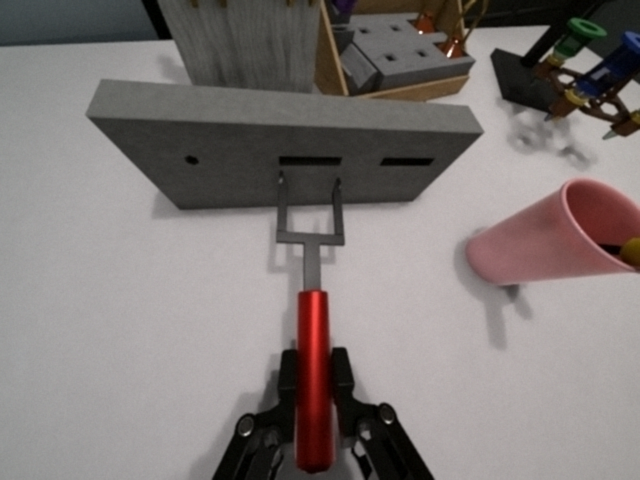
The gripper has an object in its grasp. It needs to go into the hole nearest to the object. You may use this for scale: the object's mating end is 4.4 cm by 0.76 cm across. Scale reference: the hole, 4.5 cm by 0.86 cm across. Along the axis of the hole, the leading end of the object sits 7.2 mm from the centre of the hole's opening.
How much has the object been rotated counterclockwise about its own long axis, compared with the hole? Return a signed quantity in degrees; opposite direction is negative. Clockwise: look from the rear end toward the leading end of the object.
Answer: -5

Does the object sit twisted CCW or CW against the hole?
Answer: It sits twisted 5° CW.

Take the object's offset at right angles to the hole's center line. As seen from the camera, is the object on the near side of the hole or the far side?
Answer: far

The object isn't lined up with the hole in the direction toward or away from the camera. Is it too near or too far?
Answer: Too far

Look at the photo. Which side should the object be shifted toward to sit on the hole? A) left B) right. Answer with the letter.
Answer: B

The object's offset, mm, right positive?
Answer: -1.9 mm

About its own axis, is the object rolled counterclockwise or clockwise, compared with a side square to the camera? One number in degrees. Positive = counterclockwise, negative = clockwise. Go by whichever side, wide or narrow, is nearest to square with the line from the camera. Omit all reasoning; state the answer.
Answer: -11

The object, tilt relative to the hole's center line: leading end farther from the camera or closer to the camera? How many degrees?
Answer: Closer, 1°

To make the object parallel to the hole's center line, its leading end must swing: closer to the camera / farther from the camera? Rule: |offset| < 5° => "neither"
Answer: neither

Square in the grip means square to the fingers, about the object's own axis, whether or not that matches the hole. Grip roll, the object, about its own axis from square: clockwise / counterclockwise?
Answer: Clockwise

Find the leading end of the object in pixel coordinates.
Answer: (310, 175)

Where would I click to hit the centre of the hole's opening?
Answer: (311, 161)

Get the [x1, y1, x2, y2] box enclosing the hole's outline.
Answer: [278, 156, 342, 165]

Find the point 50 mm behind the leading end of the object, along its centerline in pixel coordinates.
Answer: (311, 239)

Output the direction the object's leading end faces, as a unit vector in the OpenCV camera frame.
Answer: [-0.03, -0.94, 0.35]

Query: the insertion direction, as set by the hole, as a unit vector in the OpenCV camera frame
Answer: [-0.13, -0.92, 0.36]

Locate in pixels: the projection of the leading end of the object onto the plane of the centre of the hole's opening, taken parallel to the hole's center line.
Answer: (309, 167)

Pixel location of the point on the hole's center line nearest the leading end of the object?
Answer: (312, 169)
